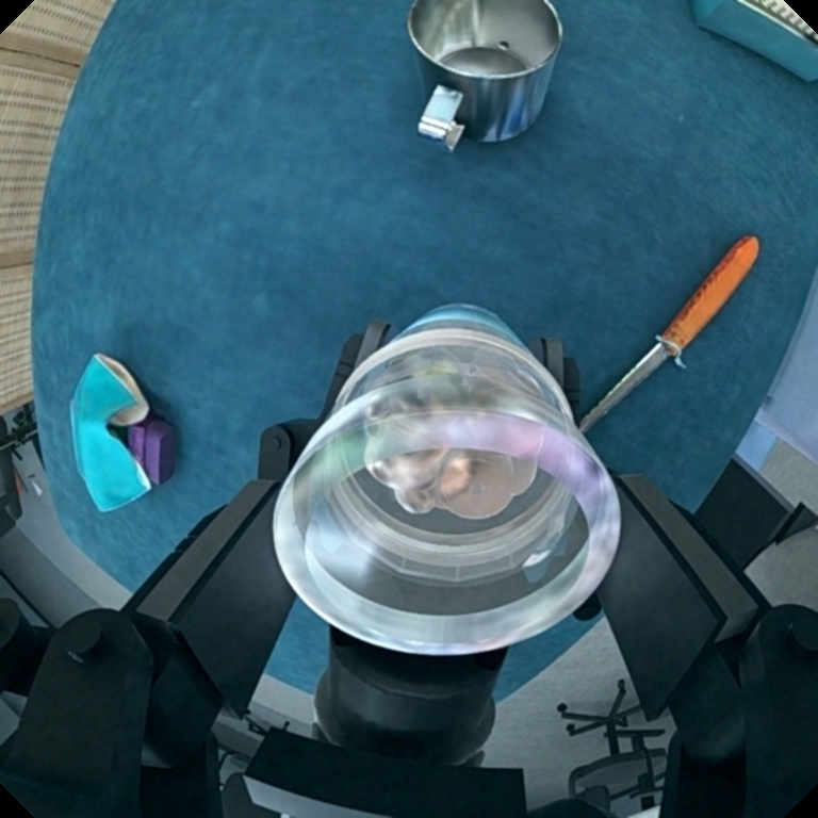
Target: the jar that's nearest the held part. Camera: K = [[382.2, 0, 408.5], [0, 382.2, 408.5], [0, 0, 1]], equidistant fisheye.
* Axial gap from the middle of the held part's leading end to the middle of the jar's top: 6.6 mm
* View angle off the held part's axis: 42°
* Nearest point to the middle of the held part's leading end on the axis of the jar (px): (448, 510)
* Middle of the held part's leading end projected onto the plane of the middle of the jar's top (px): (449, 505)
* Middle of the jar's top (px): (450, 489)
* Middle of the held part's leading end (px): (447, 526)

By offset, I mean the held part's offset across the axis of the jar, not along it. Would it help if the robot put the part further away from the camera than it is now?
No
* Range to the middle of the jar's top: 7.1 cm

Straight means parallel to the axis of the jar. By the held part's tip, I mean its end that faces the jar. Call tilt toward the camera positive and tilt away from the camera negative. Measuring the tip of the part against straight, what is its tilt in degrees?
+4°

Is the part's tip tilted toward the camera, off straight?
Yes.

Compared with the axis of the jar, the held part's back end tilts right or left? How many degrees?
6° right

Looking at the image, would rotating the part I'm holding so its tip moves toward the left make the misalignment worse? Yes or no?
Yes
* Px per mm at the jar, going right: 5.4
